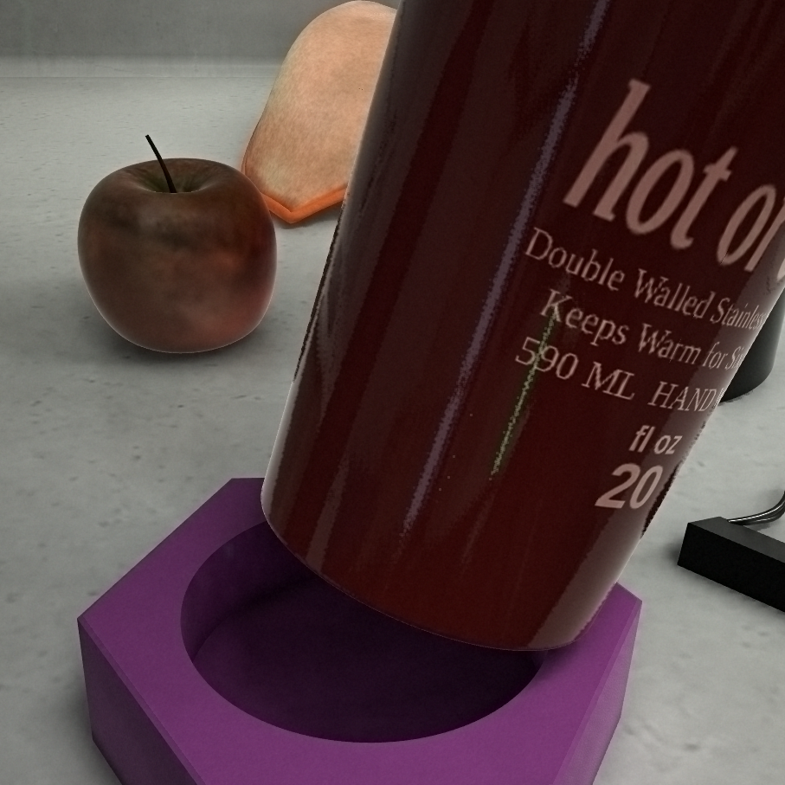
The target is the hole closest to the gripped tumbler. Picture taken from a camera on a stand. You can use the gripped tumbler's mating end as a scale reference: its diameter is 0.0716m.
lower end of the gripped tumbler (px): (427, 551)
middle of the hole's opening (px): (368, 607)
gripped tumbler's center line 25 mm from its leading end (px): (475, 438)
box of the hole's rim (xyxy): [180, 503, 552, 742]
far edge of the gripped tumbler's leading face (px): (417, 484)
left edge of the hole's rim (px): (183, 598)
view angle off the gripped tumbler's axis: 68°
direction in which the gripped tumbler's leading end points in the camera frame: [-0.36, 0.88, 0.30]
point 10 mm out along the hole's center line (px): (369, 567)
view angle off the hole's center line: 51°
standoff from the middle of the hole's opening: 14 mm
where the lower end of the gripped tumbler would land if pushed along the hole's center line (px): (424, 605)
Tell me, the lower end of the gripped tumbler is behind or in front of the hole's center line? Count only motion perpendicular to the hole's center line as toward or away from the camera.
behind
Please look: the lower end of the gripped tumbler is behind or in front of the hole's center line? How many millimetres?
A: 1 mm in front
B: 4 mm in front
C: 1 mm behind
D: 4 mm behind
C
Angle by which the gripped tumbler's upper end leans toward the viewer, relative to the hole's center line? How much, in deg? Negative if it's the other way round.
-12
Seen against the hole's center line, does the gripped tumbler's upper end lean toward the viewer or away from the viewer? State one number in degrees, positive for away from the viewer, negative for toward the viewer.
+12
